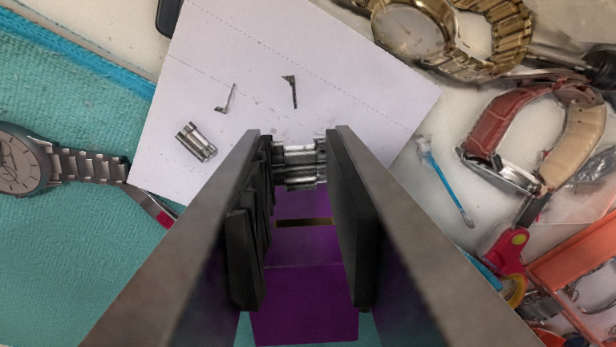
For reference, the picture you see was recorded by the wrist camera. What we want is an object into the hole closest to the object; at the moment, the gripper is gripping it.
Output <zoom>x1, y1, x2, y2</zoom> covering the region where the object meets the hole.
<zoom>230, 100, 380, 250</zoom>
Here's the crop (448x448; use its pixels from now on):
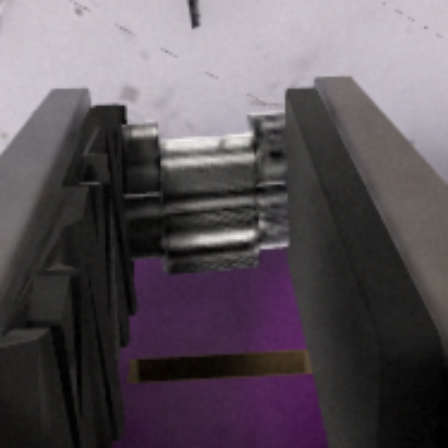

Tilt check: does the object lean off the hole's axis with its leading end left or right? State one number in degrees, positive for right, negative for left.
-1

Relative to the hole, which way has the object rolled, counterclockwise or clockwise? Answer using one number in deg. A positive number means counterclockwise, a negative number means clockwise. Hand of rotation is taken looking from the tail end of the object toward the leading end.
16

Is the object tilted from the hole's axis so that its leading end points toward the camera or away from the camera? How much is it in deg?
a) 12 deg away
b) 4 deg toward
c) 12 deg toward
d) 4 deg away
c

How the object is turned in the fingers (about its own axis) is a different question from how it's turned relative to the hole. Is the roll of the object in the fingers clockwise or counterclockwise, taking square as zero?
counterclockwise

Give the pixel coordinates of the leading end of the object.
(211, 270)

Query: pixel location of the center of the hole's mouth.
(221, 366)

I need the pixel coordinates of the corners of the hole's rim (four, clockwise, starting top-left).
(137, 359), (305, 350), (309, 372), (134, 382)

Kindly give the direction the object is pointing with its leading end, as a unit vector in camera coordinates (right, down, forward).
[0.03, 0.98, 0.22]

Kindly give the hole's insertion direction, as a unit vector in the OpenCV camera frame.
[0.05, 0.91, 0.42]

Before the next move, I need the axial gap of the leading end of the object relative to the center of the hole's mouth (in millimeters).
12.1

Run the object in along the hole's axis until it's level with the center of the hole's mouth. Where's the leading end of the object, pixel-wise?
(218, 367)

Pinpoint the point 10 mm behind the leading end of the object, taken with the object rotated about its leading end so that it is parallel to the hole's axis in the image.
(205, 180)

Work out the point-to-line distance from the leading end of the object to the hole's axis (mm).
0.4
